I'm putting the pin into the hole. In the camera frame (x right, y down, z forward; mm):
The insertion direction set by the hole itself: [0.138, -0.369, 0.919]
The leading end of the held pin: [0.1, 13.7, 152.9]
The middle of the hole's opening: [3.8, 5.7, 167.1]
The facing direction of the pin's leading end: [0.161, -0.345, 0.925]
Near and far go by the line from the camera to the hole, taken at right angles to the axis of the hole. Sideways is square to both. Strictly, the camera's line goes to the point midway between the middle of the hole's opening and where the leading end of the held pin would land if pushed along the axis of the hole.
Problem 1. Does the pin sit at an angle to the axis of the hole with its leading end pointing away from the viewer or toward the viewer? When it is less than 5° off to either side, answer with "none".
none
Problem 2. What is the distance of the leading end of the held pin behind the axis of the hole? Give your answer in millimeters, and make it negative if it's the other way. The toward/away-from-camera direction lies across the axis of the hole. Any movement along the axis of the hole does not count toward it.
2.5
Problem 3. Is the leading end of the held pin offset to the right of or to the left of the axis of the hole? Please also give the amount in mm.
0.9 mm left
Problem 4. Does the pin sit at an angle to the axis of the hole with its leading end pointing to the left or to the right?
Right
